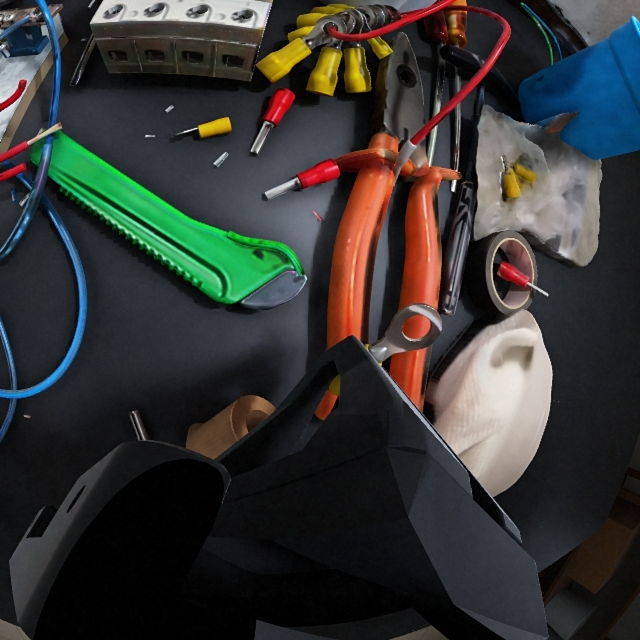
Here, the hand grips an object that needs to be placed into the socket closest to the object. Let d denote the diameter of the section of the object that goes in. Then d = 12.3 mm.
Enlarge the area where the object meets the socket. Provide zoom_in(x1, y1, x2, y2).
zoom_in(210, 210, 510, 510)
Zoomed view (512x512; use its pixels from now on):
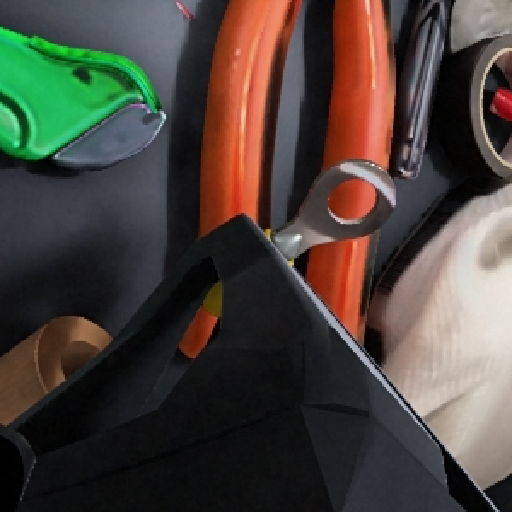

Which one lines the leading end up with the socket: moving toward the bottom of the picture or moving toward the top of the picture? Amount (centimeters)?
0.09 cm down

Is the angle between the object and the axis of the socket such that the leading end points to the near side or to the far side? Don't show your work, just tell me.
Near side

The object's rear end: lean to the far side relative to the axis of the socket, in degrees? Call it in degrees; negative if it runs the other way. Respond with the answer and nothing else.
3

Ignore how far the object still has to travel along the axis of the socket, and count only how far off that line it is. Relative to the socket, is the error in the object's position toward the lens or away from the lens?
Away from the lens

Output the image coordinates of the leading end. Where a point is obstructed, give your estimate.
(207, 293)

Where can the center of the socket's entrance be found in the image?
(89, 371)

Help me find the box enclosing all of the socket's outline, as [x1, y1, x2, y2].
[61, 340, 114, 403]

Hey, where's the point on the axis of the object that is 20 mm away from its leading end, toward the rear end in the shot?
(284, 244)

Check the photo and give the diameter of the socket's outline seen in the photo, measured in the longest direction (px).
68

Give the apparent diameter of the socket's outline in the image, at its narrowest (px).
46

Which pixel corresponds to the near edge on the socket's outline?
(68, 384)

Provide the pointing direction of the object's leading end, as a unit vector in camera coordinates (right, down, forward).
[-0.75, 0.55, 0.37]

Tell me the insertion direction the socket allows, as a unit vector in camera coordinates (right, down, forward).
[-0.72, 0.56, 0.41]

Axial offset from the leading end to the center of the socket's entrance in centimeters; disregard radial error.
3.17 cm

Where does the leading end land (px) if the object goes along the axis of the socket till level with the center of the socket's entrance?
(110, 353)
